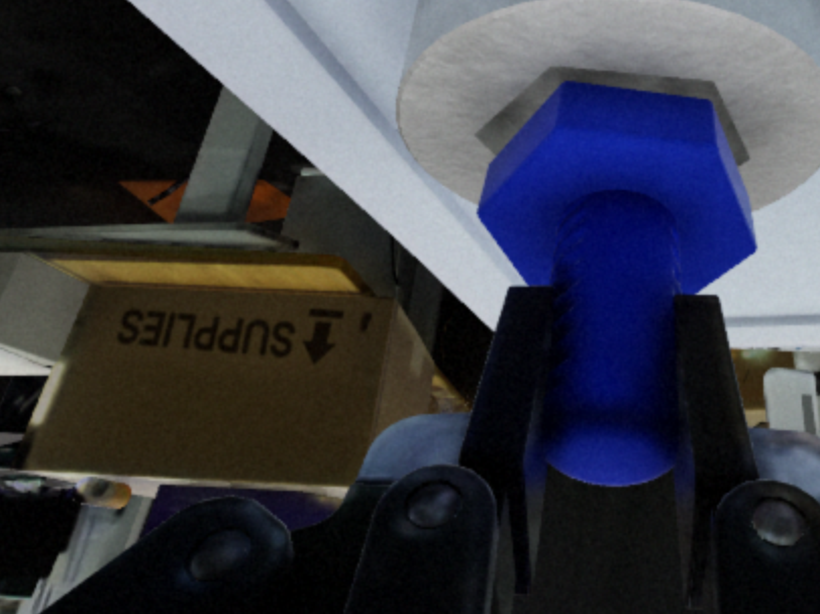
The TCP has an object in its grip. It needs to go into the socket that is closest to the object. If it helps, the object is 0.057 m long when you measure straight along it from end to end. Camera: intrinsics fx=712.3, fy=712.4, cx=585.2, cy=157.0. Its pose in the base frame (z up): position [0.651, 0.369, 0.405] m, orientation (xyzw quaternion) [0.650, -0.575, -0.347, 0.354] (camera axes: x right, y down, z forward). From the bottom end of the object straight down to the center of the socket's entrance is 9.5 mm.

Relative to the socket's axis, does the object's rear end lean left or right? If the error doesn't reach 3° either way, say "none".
none

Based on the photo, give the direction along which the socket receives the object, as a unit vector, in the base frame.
[0.00, 0.00, -1.00]

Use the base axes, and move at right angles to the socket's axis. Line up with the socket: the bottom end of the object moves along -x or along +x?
-x

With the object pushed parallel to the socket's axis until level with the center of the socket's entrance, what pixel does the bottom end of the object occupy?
(620, 140)

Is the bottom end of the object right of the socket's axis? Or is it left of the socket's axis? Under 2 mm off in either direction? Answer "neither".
neither

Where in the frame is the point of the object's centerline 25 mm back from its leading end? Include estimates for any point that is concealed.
(615, 280)

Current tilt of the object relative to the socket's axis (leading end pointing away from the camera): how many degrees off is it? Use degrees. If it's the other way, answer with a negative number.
19

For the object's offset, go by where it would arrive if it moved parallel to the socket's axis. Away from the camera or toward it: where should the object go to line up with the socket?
Away from it

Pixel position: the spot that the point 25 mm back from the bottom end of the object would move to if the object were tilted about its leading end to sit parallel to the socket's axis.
(616, 303)

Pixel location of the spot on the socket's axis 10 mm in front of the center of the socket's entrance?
(612, 189)

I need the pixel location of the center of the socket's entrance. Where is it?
(614, 147)

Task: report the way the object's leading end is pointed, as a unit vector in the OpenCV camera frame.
[0.07, -0.65, 0.76]

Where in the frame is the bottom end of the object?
(619, 181)

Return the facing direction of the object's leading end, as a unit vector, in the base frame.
[-0.32, -0.05, -0.95]

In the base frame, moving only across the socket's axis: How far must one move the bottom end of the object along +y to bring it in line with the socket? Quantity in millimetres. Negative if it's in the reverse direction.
0.9

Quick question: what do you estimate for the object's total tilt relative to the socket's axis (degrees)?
19
